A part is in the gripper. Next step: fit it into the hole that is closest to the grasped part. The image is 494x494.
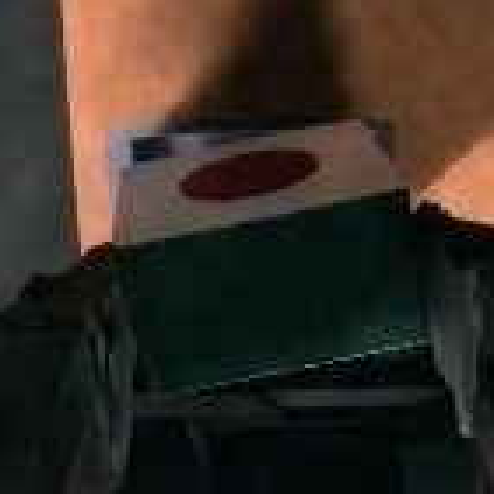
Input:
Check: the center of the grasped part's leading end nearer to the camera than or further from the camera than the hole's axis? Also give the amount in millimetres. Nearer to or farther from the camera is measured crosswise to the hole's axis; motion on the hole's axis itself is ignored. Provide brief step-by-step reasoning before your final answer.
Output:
Leading end at (253, 205), hole at (251, 198)
Gap along the axis ≈ 2.6 mm
Pushed straight in, it lands at (252, 198)
Its miss has a component of 0.2 px nearer to the camera
Scale that way ≈ 5.93 px/mm
Offset = 0.2 / 5.93 = 0.0 mm
Answer: 0.0 mm
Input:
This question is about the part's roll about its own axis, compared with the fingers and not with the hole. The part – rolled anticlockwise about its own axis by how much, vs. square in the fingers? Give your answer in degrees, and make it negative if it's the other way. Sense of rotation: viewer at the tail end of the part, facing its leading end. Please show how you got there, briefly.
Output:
Across its leading end, its midline runs from (135, 230) to (370, 181)
Square in the fingers, that would run from (133, 216) to (372, 195)
So it's rolled about 7° anticlockwise
Answer: 7
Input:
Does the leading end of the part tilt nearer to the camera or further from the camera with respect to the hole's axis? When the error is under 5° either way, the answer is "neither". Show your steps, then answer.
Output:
If it were straight, the part would be seen about 27° from end-on
It's seen about 18° from end-on
Its tail end leans 27 - 18 = 9° nearer to the camera, so its leading end points further from the camera
Answer: further
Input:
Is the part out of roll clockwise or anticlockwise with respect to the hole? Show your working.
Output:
Across its leading end, its midline runs from (135, 230) to (370, 181)
Matched to the hole, that would run from (133, 210) to (372, 201)
So it's rolled about 10° anticlockwise
Answer: anticlockwise
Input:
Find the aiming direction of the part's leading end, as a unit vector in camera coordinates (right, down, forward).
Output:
[-0.04, -0.31, 0.95]
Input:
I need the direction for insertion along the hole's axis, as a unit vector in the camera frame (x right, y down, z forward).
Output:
[-0.04, -0.46, 0.89]
